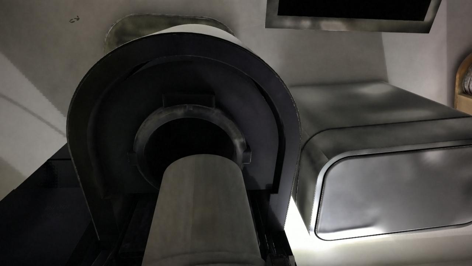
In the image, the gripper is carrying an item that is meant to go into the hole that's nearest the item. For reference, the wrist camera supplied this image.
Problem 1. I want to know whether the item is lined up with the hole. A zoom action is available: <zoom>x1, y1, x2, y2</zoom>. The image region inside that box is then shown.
<zoom>90, 26, 330, 266</zoom>
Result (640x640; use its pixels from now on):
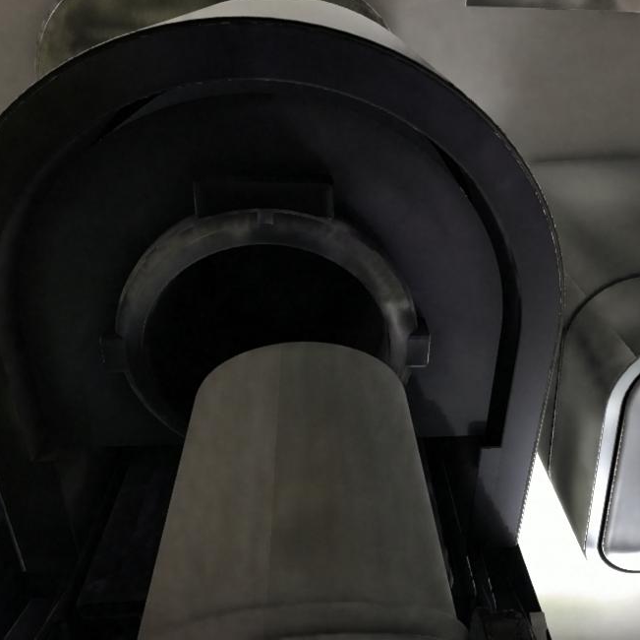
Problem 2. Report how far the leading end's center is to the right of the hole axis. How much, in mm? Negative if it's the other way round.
6.7
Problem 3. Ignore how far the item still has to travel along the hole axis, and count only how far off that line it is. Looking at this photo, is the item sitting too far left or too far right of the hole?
It's sitting too far right.
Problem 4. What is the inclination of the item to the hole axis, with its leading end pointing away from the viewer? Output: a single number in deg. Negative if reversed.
-19
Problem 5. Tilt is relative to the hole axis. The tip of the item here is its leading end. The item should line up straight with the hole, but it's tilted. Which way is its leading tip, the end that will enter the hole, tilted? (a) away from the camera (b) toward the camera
b
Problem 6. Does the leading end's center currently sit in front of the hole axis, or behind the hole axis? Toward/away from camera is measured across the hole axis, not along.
Behind
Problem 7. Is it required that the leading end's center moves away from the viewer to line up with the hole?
No
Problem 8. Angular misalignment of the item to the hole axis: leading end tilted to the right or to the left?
Left
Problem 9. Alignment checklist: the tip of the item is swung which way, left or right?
left
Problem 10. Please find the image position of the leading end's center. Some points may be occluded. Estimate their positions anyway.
(302, 404)
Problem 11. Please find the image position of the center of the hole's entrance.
(270, 356)
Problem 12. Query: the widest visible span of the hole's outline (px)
245 px
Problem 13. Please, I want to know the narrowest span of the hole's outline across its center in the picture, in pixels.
201 px
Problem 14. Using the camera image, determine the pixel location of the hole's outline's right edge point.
(389, 363)
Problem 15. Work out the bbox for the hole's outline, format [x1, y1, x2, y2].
[144, 245, 389, 446]
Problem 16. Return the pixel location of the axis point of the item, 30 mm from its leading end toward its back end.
(302, 578)
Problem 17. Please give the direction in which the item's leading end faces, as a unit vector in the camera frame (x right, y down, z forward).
[-0.10, -0.72, 0.69]
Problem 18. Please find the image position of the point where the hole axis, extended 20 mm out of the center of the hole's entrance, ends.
(261, 425)
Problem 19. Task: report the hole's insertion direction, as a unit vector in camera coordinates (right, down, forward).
[-0.10, -0.46, 0.88]
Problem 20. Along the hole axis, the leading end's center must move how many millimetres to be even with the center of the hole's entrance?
9.7 mm
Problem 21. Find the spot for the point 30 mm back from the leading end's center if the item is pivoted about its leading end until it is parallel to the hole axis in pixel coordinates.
(297, 542)
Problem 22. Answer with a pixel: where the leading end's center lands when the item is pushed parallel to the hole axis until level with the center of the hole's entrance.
(304, 372)
